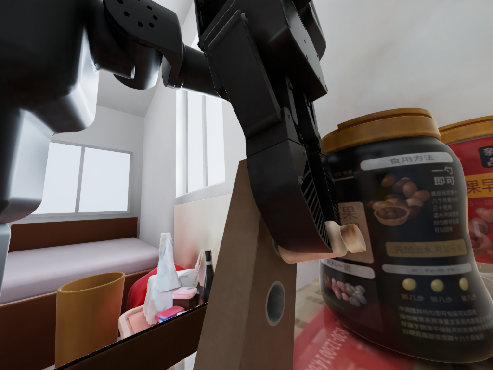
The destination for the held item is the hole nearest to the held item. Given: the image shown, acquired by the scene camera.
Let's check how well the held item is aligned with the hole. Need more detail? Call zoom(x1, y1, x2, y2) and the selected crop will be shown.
zoom(230, 180, 370, 320)
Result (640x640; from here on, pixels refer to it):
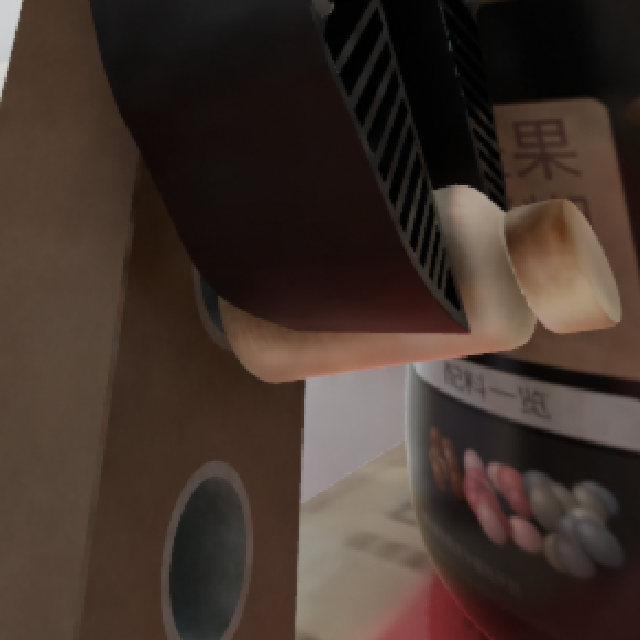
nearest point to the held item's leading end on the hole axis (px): (263, 269)
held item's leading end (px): (252, 312)
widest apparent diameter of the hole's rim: 135 px
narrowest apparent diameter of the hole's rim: 64 px
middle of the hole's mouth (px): (233, 267)
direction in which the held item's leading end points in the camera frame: [-0.70, 0.39, 0.59]
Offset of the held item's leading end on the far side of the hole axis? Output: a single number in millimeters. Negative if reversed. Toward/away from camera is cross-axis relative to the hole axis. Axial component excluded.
-4.0
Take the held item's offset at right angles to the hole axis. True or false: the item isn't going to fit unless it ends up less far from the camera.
False
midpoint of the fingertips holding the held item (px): (385, 302)
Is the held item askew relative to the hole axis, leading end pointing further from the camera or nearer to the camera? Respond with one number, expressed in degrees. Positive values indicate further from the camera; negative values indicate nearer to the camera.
4
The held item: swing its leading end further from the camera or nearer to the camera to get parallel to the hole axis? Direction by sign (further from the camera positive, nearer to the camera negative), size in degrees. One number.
-4
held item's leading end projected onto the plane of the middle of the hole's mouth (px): (221, 309)
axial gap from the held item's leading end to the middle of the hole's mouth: 5.6 mm
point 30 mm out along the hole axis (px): (418, 278)
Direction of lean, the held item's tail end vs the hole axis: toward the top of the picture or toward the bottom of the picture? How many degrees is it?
up, 14°
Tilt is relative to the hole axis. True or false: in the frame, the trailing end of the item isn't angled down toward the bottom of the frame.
True
